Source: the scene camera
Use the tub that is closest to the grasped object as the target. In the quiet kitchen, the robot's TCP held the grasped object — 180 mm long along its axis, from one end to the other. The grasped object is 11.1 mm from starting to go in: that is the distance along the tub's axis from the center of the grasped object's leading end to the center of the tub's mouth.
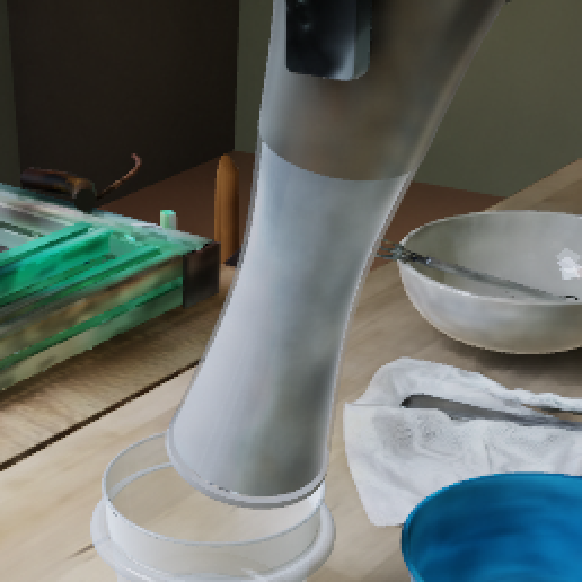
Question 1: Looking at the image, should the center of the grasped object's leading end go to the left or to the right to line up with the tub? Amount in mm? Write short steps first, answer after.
Lower end at [246, 451], tub at [212, 480]
Gap along the axis ≈ 11.1 mm
Pushed straight in, it lands at [244, 476]
Its miss has a component of 32.5 px to the right
Scale that way ≈ 2.61 px/mm
Offset = 32.5 / 2.61 = 12.5 mm
Final answer: Left, 12.5 mm
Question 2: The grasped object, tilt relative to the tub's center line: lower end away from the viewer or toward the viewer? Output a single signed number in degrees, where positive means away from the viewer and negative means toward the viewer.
12
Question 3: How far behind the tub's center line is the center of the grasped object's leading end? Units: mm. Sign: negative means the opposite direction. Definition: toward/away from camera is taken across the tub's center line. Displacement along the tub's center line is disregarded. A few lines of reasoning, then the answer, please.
Lower end at [246, 451], tub at [212, 480]
Gap along the axis ≈ 11.1 mm
Pushed straight in, it lands at [244, 476]
Its miss has a component of 5.4 px away from the viewer
Scale that way ≈ 1.36 px/mm
Offset = 5.4 / 1.36 = 4.0 mm
Final answer: 4.0
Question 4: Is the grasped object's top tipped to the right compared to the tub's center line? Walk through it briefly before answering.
Lower end at [246, 451]
50 mm back along its center line: [277, 347]
If it were straight, that would be at [252, 329]
The difference has a component of 25.5 px to the right
At about 2.91 px/mm, that's 25.5 / 2.91 = 8.8 mm
Its top leans asin(8.8 / 50) = 10° that way, so its lower end points to the left
Final answer: Yes
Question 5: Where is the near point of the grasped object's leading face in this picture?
[241, 508]
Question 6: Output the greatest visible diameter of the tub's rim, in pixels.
215 px
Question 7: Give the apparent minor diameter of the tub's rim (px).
112 px
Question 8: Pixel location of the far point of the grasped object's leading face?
[250, 399]
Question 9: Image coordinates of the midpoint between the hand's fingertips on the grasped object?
[398, 58]
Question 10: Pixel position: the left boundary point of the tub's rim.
[105, 478]
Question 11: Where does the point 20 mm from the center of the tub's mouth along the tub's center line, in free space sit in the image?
[213, 435]
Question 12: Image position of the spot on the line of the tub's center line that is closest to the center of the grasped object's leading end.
[212, 456]
